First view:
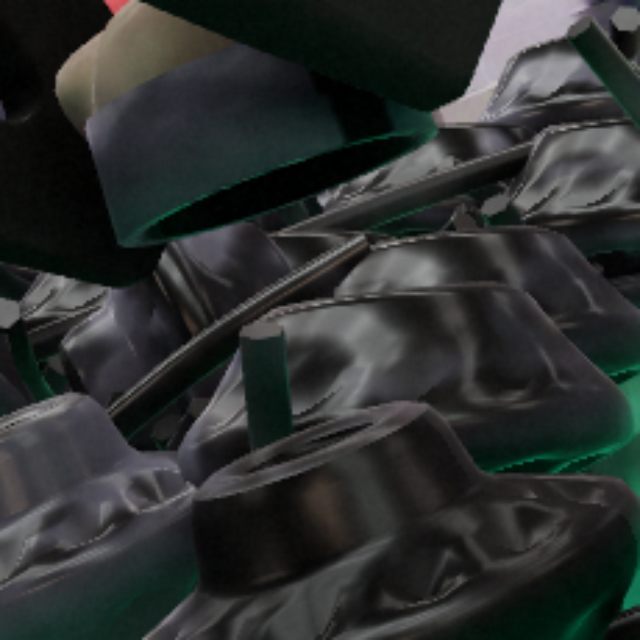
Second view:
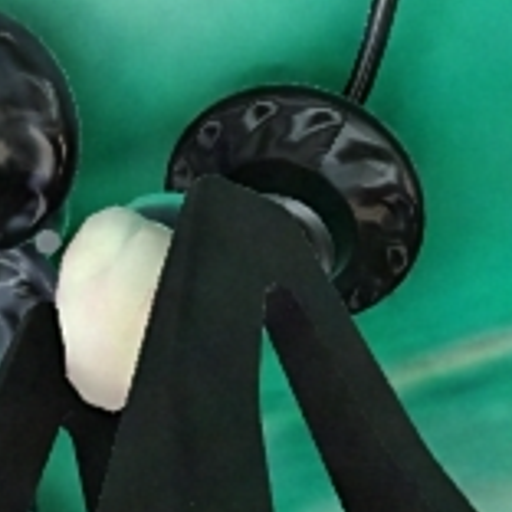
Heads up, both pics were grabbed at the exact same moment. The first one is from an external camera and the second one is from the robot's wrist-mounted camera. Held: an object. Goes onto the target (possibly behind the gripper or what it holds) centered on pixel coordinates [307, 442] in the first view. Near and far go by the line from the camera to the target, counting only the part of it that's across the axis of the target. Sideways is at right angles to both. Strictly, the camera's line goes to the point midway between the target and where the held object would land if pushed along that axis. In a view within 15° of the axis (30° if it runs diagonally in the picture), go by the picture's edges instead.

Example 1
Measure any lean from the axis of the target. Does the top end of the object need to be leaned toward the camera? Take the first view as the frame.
Yes

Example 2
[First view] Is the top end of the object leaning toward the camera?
No

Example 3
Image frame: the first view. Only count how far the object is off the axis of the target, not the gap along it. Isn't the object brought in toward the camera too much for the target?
No
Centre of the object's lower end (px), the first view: (279, 188)
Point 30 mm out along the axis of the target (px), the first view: (151, 48)
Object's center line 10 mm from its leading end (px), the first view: (233, 61)
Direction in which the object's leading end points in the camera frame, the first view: [0.33, 0.93, -0.15]
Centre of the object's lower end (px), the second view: (186, 278)
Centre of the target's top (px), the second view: (271, 250)
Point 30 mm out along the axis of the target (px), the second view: (212, 376)
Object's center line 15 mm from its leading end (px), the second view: (130, 338)
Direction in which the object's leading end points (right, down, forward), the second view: [0.44, -0.41, 0.80]
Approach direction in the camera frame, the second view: [0.29, -0.47, 0.83]
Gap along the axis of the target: 17.3 mm
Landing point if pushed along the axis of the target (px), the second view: (223, 214)
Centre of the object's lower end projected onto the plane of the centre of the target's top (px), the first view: (365, 406)
